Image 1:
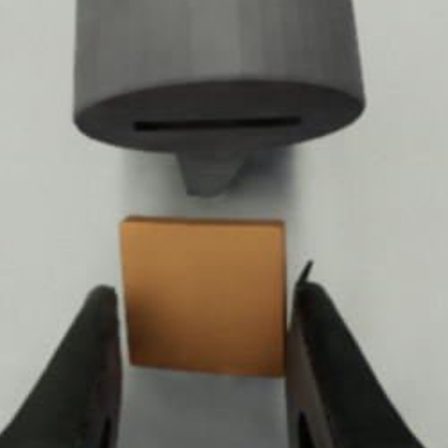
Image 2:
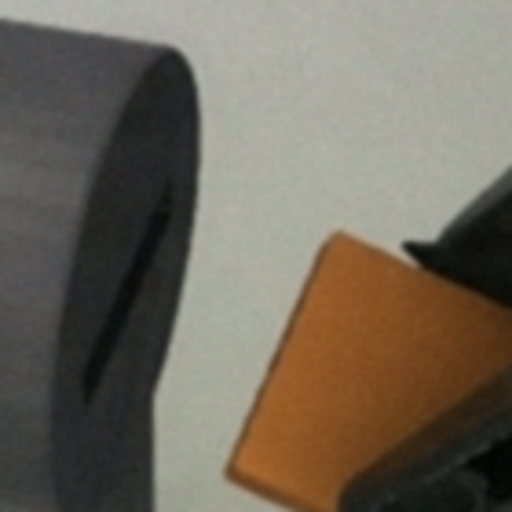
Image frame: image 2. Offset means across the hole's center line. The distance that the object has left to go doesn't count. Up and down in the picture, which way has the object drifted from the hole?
Down

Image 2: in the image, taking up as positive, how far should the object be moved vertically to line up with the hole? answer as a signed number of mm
+2.9 mm

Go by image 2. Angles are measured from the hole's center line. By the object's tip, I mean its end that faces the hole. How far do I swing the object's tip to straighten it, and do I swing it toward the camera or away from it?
18°, away from the camera

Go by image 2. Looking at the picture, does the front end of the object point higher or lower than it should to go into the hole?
higher

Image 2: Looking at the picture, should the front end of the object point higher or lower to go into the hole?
lower

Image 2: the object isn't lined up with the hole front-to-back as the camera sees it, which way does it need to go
back, away from the camera
